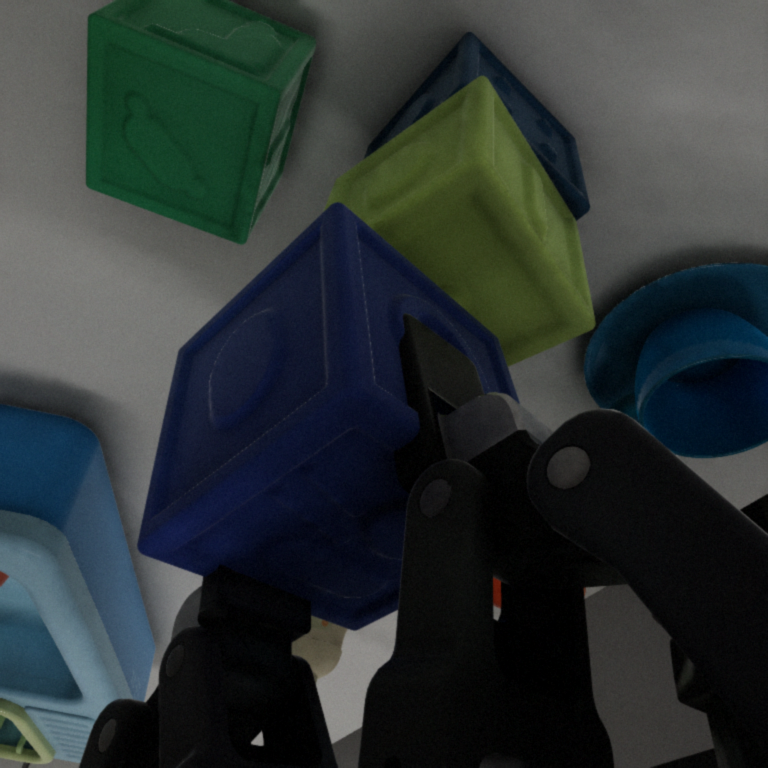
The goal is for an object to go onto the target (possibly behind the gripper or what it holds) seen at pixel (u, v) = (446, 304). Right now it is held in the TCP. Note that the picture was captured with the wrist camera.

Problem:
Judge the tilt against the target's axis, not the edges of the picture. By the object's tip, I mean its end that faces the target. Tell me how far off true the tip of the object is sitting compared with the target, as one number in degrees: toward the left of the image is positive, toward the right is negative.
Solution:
12°
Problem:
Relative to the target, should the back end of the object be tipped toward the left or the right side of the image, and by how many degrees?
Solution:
Toward the left side, 12 degrees
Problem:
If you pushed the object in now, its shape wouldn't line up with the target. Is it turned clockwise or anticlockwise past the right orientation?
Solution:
It's turned anticlockwise past it.
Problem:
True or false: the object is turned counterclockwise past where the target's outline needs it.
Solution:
True
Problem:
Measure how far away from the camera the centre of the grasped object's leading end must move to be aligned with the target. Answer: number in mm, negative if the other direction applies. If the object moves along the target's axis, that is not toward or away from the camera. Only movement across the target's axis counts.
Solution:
-5
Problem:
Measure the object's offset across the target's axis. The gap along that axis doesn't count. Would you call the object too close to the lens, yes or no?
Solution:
No
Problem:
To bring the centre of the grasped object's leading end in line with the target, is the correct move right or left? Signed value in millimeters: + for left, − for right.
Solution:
-24
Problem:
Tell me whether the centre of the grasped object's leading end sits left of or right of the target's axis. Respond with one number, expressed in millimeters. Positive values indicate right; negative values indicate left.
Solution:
-24
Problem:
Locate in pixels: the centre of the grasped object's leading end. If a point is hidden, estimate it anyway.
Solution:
(340, 342)
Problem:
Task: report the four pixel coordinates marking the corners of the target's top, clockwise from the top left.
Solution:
(295, 277), (482, 156), (598, 330), (421, 408)
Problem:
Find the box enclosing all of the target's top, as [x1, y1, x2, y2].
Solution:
[295, 156, 598, 408]
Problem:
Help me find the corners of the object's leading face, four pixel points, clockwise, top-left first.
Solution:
(176, 348), (338, 193), (499, 336), (342, 446)
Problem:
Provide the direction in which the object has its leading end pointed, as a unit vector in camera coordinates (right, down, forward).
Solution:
[-0.08, -0.70, 0.71]
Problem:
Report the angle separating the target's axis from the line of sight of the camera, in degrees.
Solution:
36
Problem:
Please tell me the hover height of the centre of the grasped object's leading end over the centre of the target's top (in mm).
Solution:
15
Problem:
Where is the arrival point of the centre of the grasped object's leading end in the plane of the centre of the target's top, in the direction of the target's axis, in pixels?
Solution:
(351, 303)
